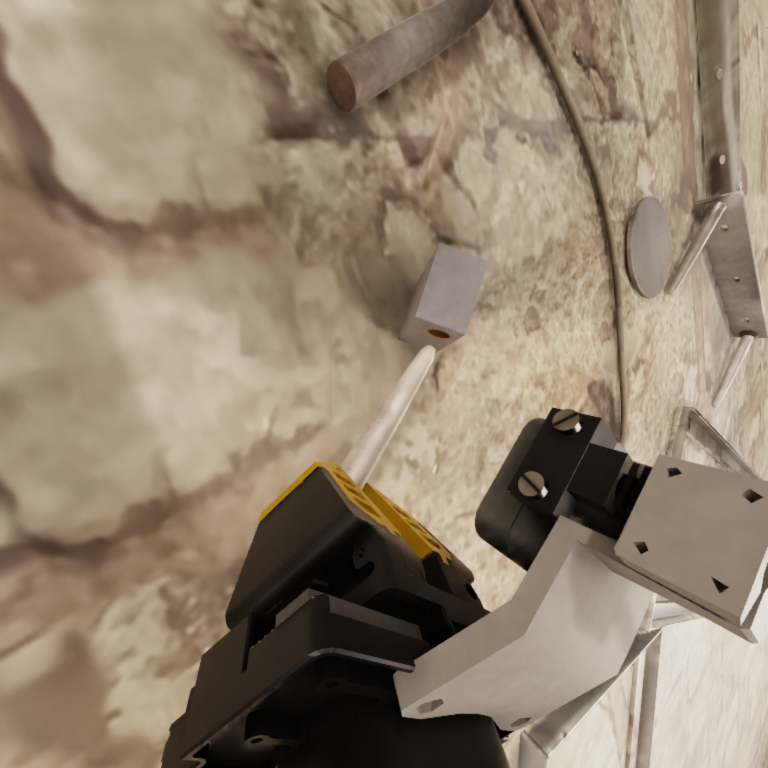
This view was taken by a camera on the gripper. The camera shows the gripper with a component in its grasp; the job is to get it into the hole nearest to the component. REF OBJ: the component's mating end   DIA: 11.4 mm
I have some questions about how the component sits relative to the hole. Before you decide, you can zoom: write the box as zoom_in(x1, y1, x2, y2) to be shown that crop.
zoom_in(380, 320, 480, 420)
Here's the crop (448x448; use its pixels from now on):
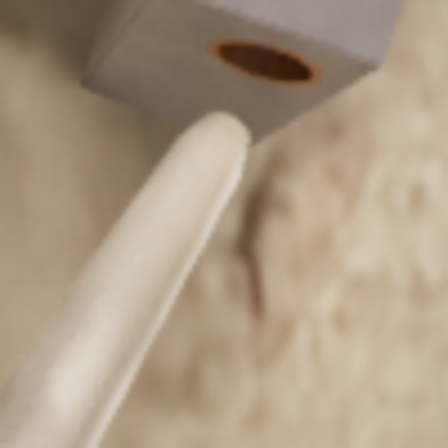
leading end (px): (230, 123)

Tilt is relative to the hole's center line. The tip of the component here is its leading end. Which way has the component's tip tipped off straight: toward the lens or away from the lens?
Away from the lens, by 9°.

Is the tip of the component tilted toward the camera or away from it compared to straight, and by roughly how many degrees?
Away from the camera, 9°
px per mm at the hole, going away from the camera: 2.4
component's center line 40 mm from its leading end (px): (66, 385)
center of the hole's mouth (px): (264, 62)

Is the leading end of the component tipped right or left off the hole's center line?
right

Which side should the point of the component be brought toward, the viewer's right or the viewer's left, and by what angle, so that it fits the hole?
The viewer's left, 13°

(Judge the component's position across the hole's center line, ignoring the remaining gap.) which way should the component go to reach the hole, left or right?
right
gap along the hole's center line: 7.9 mm
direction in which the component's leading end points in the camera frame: [0.53, -0.82, 0.23]
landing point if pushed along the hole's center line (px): (248, 65)
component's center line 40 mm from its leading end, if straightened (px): (134, 423)
